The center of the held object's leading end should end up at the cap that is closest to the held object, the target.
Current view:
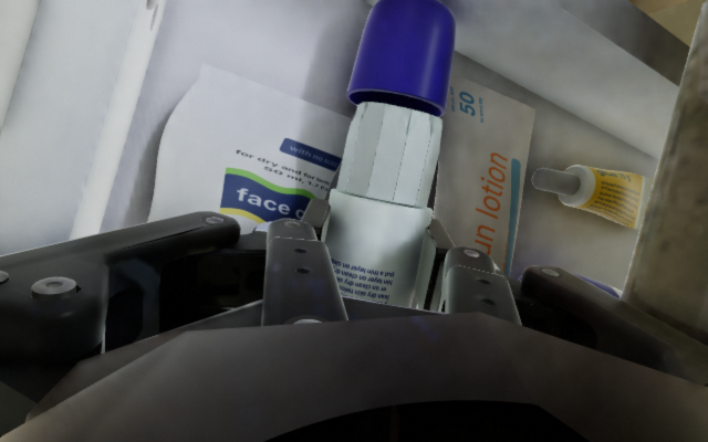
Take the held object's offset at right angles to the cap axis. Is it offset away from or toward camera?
Toward
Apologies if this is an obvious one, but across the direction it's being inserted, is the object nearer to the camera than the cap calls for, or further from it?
nearer
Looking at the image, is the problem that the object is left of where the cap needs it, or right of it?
It's right of it.
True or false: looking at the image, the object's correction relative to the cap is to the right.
False
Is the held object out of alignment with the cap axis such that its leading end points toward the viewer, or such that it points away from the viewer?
toward
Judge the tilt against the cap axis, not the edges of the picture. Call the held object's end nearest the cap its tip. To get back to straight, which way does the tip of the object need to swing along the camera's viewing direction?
Away from the camera
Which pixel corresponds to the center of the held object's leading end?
(399, 113)
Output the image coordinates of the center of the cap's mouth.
(394, 105)
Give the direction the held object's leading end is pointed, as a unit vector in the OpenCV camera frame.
[0.20, -0.97, -0.12]
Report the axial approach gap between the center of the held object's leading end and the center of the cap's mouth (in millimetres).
4.2
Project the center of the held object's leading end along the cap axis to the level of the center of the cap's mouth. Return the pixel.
(401, 101)
